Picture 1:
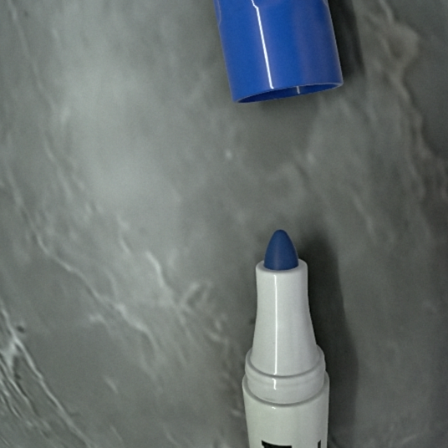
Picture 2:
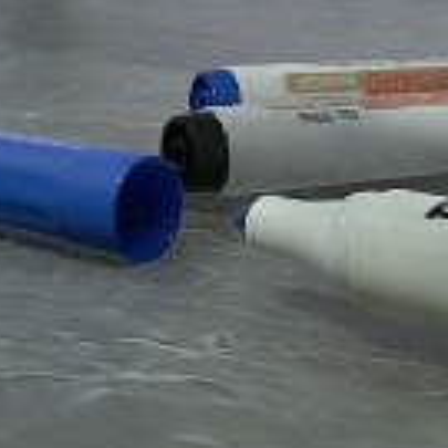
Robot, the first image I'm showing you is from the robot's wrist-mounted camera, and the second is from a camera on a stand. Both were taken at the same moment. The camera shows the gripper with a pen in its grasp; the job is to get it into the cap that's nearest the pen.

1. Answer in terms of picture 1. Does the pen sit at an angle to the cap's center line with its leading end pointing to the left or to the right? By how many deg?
8 deg right
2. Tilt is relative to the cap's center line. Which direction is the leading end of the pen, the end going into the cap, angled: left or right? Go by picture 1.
right
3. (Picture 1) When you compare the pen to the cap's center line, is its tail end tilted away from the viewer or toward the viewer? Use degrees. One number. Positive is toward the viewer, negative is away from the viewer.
1
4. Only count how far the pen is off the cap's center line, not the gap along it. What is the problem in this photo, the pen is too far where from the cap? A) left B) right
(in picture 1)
A
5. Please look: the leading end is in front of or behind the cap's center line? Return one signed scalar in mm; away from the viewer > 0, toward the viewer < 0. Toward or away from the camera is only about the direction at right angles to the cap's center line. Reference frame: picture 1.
-2.1
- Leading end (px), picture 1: (280, 229)
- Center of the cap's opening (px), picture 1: (287, 92)
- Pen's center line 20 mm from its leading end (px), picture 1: (284, 359)
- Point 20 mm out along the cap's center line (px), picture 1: (312, 239)
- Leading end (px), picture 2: (236, 217)
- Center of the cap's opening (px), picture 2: (149, 210)
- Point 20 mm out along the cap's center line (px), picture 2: (273, 234)
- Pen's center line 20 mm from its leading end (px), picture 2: (361, 246)
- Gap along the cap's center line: 17.3 mm
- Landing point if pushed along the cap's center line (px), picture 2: (128, 197)
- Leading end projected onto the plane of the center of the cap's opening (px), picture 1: (254, 97)
